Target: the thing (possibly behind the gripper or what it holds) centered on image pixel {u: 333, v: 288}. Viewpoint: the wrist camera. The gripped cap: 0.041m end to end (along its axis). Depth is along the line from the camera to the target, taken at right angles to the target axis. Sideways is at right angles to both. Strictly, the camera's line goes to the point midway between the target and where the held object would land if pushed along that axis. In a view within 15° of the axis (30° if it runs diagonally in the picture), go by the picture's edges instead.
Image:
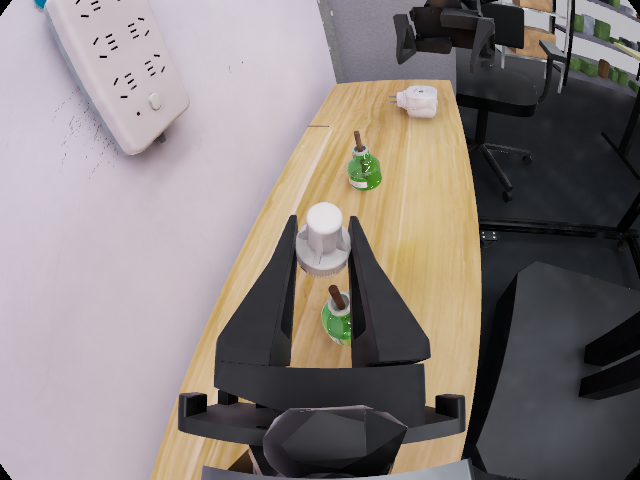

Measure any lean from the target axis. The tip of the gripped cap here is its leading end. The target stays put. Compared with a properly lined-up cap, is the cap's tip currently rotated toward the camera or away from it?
The tip is rotated 18° away from the camera.
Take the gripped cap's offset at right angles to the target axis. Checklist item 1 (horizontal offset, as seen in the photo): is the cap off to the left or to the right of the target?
Right
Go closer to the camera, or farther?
Farther.
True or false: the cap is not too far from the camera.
True
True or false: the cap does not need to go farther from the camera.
False
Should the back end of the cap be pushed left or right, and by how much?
Left, 9°
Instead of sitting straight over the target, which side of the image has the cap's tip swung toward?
Left
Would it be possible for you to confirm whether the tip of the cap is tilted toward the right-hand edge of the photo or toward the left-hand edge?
It is tilted toward the left-hand edge.
